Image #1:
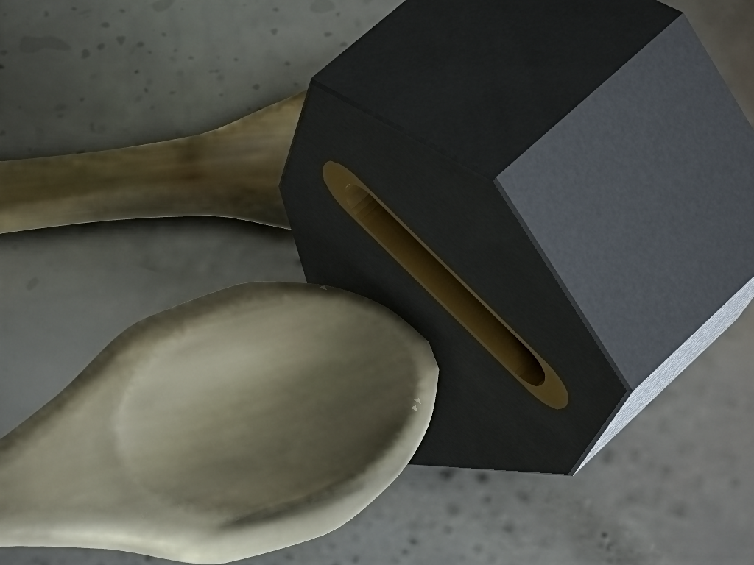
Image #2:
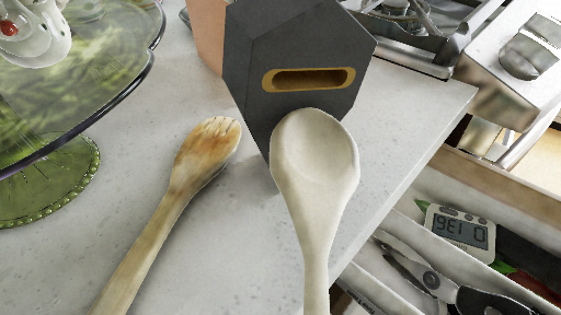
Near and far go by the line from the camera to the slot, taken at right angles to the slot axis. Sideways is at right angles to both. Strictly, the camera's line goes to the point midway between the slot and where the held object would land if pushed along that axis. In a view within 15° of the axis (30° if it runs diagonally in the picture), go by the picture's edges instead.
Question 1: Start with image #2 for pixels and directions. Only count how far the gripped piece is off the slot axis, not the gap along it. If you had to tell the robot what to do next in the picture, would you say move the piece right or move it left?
I'd say move it right.
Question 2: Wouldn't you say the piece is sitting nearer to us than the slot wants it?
No
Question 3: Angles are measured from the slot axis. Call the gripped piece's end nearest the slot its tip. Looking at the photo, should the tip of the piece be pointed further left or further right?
It should be pointed further left.
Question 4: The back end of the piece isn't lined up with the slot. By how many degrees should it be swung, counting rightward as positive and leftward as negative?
+21.9°
